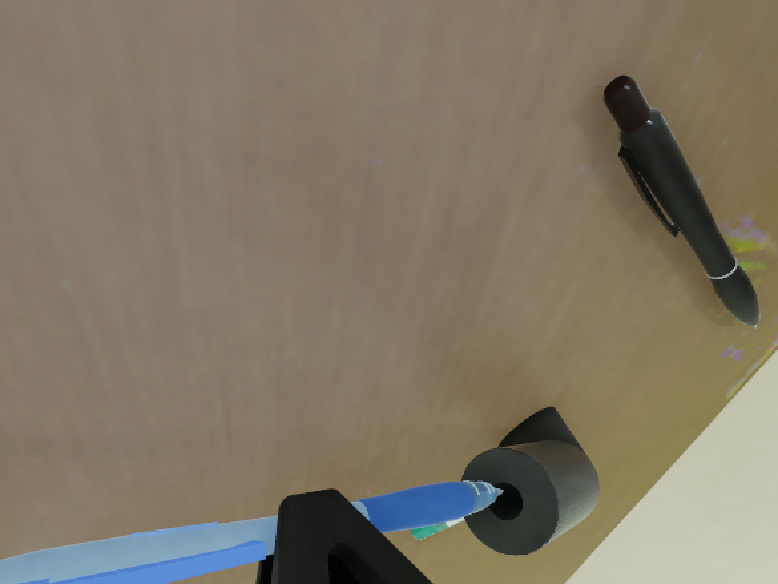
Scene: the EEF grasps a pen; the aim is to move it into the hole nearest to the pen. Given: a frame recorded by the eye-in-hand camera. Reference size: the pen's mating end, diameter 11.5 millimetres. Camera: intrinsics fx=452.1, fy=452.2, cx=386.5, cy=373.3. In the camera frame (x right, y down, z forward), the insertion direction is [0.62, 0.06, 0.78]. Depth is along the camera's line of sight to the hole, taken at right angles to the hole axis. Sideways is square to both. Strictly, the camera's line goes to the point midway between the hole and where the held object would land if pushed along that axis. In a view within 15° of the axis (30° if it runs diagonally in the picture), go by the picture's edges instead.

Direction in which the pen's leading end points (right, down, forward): [0.81, 0.03, 0.59]
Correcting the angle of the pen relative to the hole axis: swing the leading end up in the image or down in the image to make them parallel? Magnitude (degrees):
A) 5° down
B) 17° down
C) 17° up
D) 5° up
D
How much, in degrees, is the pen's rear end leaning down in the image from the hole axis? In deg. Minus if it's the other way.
-5
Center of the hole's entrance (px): (504, 501)
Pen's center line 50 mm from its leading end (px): (378, 514)
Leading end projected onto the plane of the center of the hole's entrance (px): (513, 487)
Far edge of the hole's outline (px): (488, 506)
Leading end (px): (502, 490)
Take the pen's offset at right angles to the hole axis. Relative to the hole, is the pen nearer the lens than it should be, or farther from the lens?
Nearer
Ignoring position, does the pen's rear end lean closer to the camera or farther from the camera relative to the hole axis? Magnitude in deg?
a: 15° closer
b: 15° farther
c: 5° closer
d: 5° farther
b
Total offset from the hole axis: 6.3 mm
